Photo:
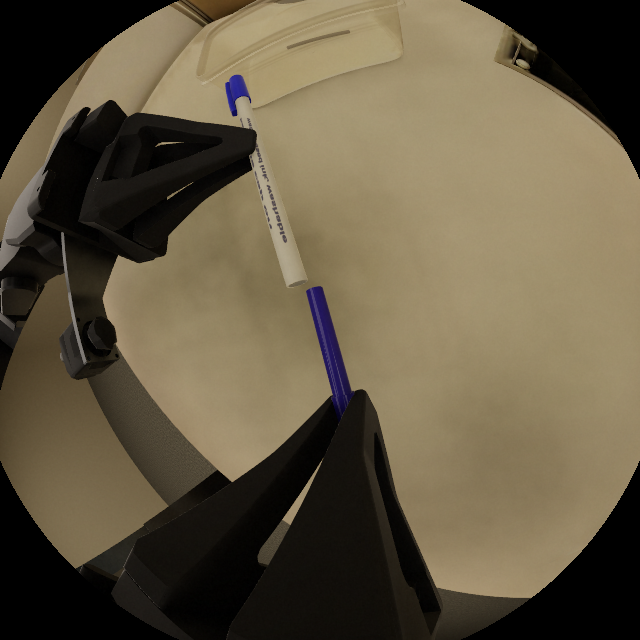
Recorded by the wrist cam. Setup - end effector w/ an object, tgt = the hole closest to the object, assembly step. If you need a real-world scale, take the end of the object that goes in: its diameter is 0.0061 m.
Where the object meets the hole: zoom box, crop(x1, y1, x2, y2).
crop(240, 250, 370, 380)
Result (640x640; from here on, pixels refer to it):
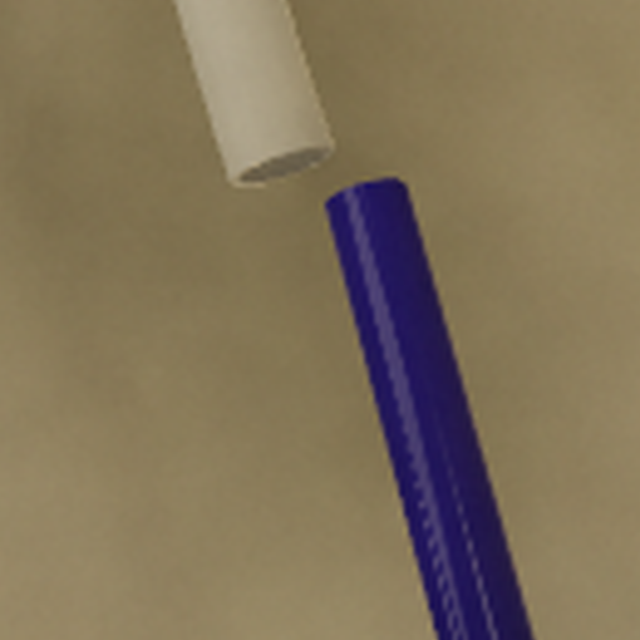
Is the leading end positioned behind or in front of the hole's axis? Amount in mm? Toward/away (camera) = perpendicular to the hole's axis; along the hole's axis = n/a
in front, 5 mm
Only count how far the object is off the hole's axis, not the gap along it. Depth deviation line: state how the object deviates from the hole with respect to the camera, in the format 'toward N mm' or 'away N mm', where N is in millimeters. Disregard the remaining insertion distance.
toward 5 mm
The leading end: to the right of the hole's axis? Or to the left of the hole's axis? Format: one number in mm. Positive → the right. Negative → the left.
5
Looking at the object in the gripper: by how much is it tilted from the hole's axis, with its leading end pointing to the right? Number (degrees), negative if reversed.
3
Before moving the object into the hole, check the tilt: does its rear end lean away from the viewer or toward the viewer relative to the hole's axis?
toward
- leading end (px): [366, 195]
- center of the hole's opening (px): [282, 166]
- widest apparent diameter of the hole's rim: 91 px
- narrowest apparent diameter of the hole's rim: 20 px
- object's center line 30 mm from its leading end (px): [480, 617]
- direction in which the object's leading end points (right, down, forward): [-0.25, -0.95, 0.19]
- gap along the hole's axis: 5 mm
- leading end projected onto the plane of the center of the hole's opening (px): [344, 131]
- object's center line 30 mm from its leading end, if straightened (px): [498, 603]
